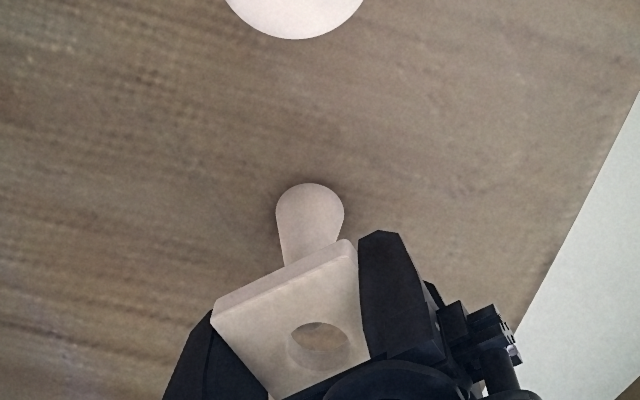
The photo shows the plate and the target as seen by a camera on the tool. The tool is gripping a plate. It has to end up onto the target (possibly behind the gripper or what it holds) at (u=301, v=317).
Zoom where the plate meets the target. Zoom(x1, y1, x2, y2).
zoom(130, 70, 460, 400)
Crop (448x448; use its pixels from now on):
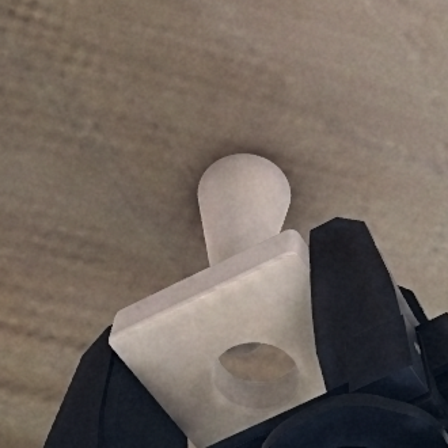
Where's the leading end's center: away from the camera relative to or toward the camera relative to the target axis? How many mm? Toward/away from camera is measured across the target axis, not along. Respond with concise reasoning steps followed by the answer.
Leading end at (259,346), target at (232,336)
Gap along the axis ≈ 0.9 mm
Pushed straight on, it lands at (259,344)
Its miss has a component of 6.1 px away from the camera
Scale that way ≈ 3.78 px/mm
Offset = 6.1 / 3.78 = 1.6 mm
Answer: 1.6 mm away
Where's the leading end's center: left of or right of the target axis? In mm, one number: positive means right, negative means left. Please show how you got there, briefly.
Leading end at (259,346), target at (232,336)
Gap along the axis ≈ 0.9 mm
Pushed straight on, it lands at (259,344)
Its miss has a component of 27.4 px right
Scale that way ≈ 4.74 px/mm
Offset = 27.4 / 4.74 = 5.8 mm
Answer: 5.8
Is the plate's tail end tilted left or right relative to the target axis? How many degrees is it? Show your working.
Leading end at (259,346)
10 mm back along its center line: (257,378)
If it were straight, that would be at (258,378)
The difference has a component of 0.7 px left
At about 4.97 px/mm, that's 0.7 / 4.97 = 0.1 mm
Its tail end leans asin(0.1 / 10) = 1° that way, so its leading end points right
Answer: 1° left
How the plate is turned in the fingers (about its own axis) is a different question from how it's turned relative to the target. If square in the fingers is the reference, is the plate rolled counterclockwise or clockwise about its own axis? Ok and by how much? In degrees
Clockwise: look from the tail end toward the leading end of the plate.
1° clockwise
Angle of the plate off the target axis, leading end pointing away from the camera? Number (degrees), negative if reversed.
0
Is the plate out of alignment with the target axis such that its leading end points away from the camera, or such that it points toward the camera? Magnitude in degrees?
0°
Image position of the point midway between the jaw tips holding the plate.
(245,313)
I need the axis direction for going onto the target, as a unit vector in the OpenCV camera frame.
[0.03, -0.47, 0.88]
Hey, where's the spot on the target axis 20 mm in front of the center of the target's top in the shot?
(227,401)
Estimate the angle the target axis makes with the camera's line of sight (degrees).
38
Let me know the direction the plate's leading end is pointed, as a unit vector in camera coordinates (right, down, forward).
[0.04, -0.47, 0.88]
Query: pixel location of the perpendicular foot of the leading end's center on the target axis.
(232,339)
